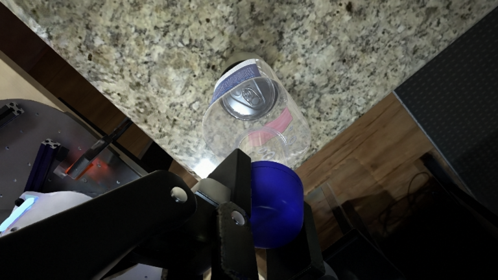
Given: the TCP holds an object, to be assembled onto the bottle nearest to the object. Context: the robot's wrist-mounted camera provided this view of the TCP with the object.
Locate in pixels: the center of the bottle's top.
[262, 168]
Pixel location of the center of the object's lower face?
[266, 189]
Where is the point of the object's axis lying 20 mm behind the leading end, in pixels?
[262, 226]
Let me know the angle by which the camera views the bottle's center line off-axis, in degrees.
25°
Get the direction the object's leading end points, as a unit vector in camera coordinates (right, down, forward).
[0.11, -0.54, 0.83]
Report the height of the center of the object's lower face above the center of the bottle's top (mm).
28.9 mm
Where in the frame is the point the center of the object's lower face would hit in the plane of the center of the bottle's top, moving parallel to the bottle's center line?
[261, 161]
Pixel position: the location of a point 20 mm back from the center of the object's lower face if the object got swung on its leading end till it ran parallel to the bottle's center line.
[270, 216]
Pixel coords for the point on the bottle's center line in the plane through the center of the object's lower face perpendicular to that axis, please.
[268, 198]
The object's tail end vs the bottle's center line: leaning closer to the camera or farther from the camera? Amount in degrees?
Farther, 12°
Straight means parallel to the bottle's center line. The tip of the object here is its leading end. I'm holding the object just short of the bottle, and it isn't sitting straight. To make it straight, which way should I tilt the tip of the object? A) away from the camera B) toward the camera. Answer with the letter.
A
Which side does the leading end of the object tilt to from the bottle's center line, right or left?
Right
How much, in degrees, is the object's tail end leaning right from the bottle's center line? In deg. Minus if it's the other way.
-10
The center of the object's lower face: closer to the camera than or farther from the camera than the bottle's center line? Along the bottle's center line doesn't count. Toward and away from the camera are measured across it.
Closer
